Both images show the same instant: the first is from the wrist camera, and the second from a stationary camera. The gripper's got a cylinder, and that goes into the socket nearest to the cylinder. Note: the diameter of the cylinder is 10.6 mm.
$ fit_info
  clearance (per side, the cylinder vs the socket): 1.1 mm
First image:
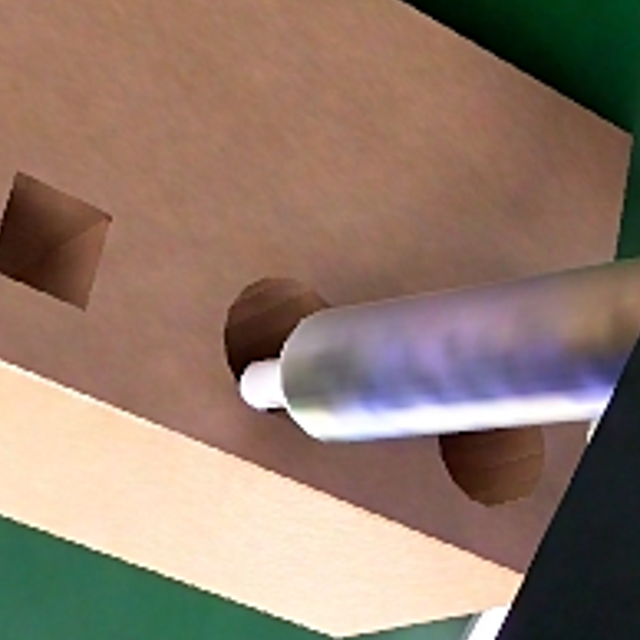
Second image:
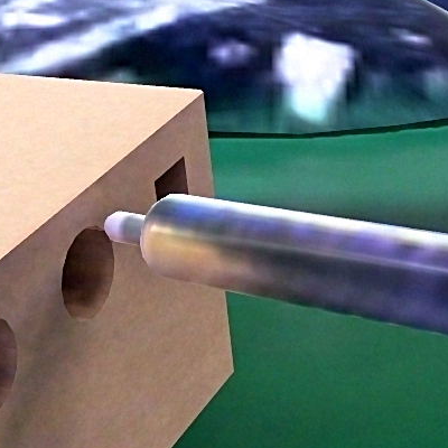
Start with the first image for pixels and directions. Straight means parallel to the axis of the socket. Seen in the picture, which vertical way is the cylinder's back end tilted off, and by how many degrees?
Down, 9°
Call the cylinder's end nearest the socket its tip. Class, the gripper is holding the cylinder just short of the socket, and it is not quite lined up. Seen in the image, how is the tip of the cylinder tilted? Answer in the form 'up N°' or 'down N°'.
up 9°
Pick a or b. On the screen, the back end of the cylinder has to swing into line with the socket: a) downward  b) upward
b
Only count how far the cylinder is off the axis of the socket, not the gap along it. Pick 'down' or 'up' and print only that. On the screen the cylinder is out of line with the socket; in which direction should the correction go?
up
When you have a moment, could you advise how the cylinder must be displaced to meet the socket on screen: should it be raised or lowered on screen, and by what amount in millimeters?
Raised, 1.9 mm
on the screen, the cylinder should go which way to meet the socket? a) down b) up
b
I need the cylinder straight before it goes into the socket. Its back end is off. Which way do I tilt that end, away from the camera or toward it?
Toward the camera.
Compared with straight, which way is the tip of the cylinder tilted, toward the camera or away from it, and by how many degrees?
Toward the camera, 4°
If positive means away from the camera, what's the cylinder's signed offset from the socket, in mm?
-6.5 mm
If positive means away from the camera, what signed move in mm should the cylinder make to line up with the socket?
+6.5 mm
